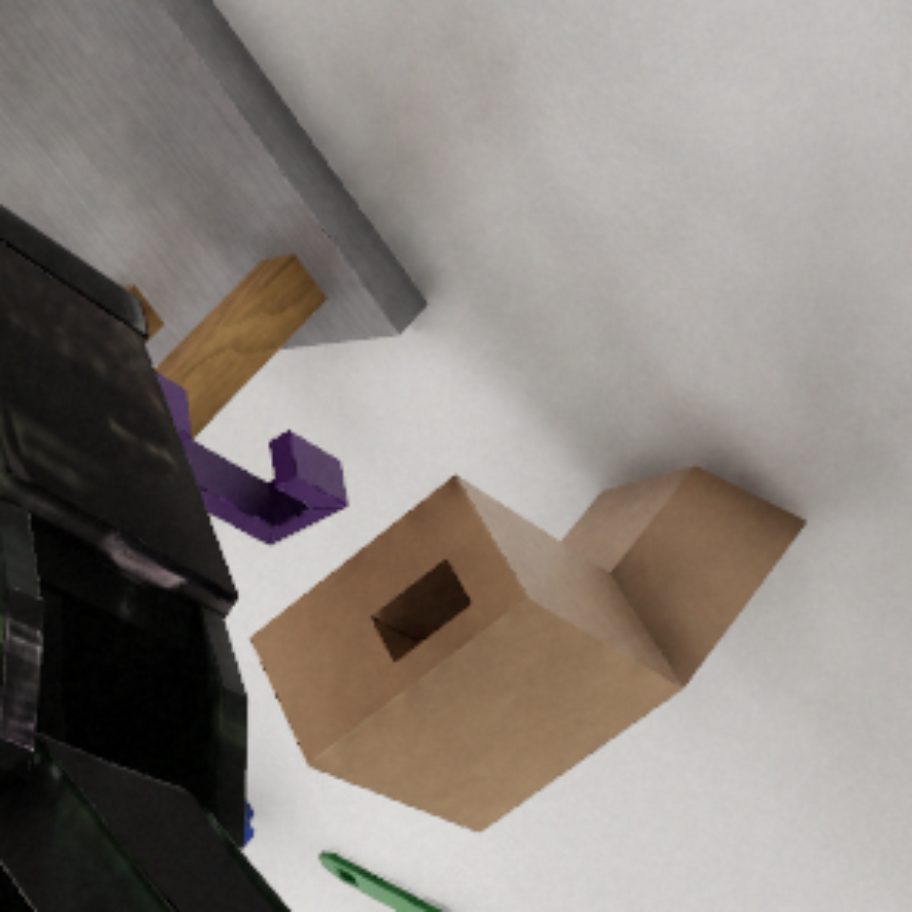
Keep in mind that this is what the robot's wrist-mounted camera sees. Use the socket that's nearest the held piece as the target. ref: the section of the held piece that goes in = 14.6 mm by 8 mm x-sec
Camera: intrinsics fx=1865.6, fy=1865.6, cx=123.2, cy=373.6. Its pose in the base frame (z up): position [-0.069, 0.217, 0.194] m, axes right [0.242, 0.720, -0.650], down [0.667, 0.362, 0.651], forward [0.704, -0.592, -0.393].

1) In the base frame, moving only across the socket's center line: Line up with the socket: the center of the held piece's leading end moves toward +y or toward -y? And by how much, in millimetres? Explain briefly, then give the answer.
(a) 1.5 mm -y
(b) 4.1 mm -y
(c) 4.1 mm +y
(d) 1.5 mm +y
Move toward the bottom of the picture ≈ 5.8 mm, along [0.45, -0.01, 0.89]
Move away from the viewer ≈ -1.6 mm, along [0.15, -0.98, -0.09]
y: 5.8 × -0.01 + -1.6 × -0.98 = 1.5 mm
Final answer: d
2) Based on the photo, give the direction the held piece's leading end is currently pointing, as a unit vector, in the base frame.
[0.87, 0.25, -0.43]
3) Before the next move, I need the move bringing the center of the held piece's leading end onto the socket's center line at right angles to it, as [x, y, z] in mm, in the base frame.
[2.4, 1.5, 5.3]
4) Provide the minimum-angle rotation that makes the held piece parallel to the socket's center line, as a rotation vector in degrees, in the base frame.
[-2, 0, -4]
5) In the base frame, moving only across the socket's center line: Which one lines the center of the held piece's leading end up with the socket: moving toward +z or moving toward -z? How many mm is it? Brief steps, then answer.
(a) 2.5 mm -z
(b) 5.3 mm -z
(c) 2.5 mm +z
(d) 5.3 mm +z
Move toward the bottom of the picture ≈ 5.8 mm, along [0.45, -0.01, 0.89]
Move away from the viewer ≈ -1.6 mm, along [0.15, -0.98, -0.09]
z: 5.8 × 0.89 + -1.6 × -0.09 = 5.3 mm
Final answer: d
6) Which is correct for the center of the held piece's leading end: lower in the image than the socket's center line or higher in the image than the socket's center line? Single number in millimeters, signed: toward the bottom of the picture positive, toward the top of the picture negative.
-5.8
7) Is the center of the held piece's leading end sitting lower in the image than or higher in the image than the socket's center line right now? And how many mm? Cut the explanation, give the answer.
Higher, 5.8 mm
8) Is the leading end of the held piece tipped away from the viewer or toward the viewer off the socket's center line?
Toward
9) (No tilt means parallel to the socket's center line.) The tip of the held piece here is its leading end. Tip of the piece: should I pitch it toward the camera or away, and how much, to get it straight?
Away, 4°
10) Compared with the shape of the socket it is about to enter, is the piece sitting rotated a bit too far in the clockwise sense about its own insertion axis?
Yes
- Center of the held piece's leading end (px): [305, 504]
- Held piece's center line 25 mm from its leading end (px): [193, 440]
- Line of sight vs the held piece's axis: 44°
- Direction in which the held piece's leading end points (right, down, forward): [0.67, 0.39, 0.63]
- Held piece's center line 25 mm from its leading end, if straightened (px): [202, 446]
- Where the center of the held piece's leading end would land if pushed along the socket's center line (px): [430, 574]
